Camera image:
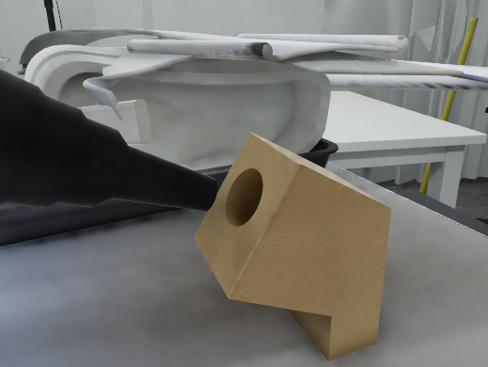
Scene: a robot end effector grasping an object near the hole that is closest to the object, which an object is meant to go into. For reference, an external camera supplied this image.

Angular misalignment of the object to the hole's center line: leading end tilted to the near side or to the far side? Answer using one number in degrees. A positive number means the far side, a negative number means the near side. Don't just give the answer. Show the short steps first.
If it were straight, the object would be seen about 63° from end-on
It's seen about 63° from end-on
Its tail end leans 63 - 63 = 0°
Answer: 0
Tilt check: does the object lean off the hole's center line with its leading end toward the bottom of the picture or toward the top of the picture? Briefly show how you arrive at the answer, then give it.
Leading end at (208, 194)
30 mm back along its center line: (102, 167)
If it were straight, that would be at (106, 158)
The difference has a component of 9.9 px toward the bottom of the picture
At about 4.13 px/mm, that's 9.9 / 4.13 = 2.4 mm
Its tail end leans asin(2.4 / 30) = 5° that way, so its leading end points toward the top of the picture
Answer: up
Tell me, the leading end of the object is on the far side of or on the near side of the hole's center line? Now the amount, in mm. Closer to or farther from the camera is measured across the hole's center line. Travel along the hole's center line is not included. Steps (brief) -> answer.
Leading end at (208, 194), hole at (243, 196)
Gap along the axis ≈ 9.1 mm
Pushed straight in, it lands at (233, 203)
Its miss has a component of 7.1 px to the far side
Scale that way ≈ 1.73 px/mm
Offset = 7.1 / 1.73 = 4.1 mm
Answer: far side, 4.1 mm
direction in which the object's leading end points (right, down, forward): [0.76, 0.30, 0.58]
